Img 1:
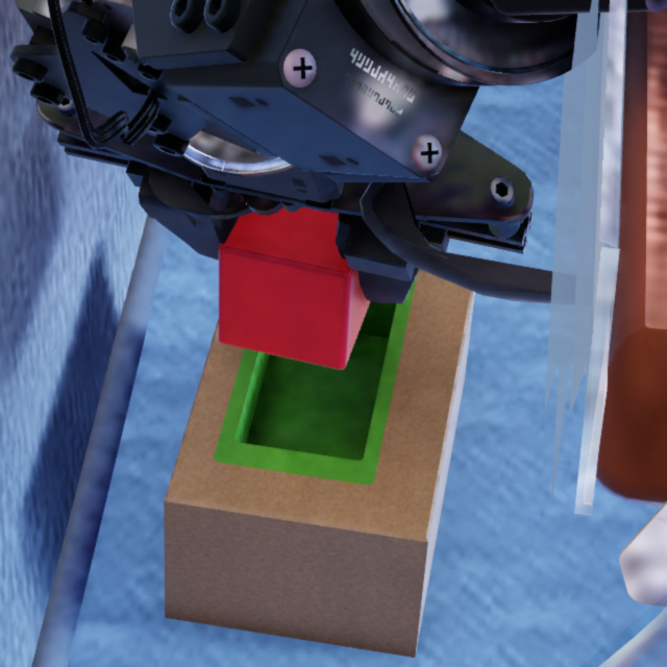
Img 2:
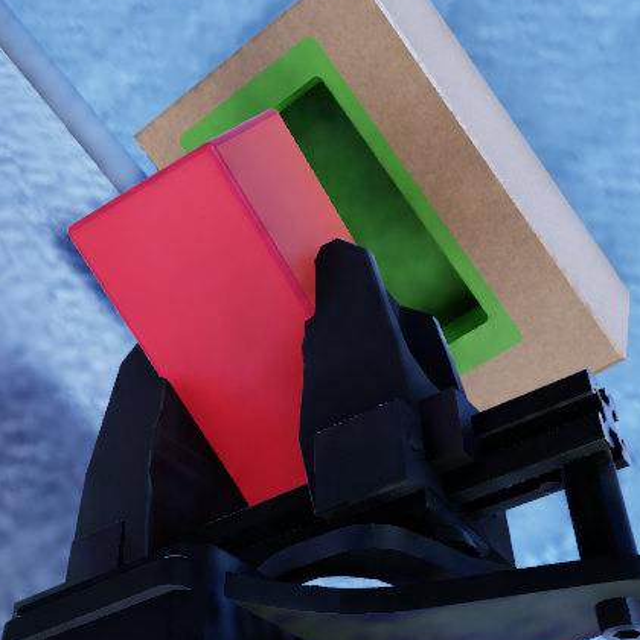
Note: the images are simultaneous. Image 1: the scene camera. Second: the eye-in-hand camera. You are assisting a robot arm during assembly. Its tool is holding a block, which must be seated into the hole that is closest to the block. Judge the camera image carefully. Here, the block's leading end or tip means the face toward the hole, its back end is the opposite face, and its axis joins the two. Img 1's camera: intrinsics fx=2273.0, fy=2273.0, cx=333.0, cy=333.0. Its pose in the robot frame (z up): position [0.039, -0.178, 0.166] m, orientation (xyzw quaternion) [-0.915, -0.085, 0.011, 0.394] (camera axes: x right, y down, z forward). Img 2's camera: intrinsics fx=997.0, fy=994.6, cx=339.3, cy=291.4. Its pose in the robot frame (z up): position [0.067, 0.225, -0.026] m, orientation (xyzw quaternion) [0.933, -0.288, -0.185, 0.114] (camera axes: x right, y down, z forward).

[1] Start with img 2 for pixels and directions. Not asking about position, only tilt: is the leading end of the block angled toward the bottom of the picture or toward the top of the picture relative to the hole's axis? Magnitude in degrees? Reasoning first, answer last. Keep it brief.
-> Leading end at x=296, y=289
20 mm back along its center line: x=258, y=330
If it were straight, that would be at x=257, y=328
The difference has a component of 2.4 px toward the bottom of the picture
At about 5.69 px/mm, that's 2.4 / 5.69 = 0.4 mm
Its back end leans asin(0.4 / 20) = 1° that way, so its leading end points toward the top of the picture
Final answer: Up, 1°
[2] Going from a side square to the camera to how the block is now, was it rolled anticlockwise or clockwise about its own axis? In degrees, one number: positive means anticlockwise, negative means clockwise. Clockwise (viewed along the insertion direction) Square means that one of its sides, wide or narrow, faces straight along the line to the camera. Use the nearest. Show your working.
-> Across its leading end, its midline runs from x=209, y=145 to x=379, y=425
Square to the camera, that would run from x=173, y=177 to x=418, y=399
So it's rolled about 18° clockwise
Final answer: -18
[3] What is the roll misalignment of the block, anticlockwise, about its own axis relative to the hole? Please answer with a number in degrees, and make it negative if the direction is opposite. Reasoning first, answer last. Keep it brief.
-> Across its leading end, its midline runs from x=209, y=145 to x=379, y=425
Matched to the hole, that would run from x=196, y=154 to x=392, y=418
So it's rolled about 6° clockwise
Final answer: -6
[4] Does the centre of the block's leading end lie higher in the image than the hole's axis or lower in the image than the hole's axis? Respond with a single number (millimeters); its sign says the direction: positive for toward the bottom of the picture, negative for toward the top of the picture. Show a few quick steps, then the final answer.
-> Leading end at x=296, y=289, hole at x=347, y=237
Gap along the axis ≈ 29.7 mm
Pushed straight in, it lands at x=341, y=244
Its miss has a component of 7.3 px toward the bottom of the picture
Scale that way ≈ 4.61 px/mm
Offset = 7.3 / 4.61 = 1.6 mm
Final answer: 1.6
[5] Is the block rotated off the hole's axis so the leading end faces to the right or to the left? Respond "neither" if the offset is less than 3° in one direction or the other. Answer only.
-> neither
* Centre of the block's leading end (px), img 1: x=316, y=270
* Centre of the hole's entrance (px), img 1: x=319, y=361
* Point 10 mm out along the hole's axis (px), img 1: x=321, y=331
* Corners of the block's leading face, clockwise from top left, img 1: x=290, y=176, x=409, y=201, x=344, y=373, x=216, y=344
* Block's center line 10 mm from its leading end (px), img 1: x=317, y=239
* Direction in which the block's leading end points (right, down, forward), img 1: [-0.04, 0.71, 0.71]
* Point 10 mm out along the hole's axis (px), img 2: x=334, y=251
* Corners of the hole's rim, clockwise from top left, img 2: x=209, y=157, x=318, y=73, x=490, y=319, x=375, y=387
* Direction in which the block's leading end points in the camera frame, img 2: [0.27, -0.34, 0.90]
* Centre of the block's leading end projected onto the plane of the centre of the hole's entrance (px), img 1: x=311, y=361
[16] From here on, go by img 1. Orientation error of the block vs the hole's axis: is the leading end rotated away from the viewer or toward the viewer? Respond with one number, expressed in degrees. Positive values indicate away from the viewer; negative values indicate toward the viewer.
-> 1
